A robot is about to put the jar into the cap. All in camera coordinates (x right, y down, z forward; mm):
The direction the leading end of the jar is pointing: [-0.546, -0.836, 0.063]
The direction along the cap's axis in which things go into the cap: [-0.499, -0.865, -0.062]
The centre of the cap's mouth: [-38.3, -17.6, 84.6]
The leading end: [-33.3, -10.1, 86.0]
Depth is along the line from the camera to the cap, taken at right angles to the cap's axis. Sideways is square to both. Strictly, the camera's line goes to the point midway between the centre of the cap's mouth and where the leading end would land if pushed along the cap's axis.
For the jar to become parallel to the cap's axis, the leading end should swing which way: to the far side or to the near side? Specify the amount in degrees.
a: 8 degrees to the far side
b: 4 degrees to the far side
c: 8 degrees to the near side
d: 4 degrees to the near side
c

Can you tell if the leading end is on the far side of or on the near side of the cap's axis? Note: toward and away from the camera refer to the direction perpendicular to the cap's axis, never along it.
far side

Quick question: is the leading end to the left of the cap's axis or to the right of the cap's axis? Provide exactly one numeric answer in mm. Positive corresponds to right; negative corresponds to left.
1
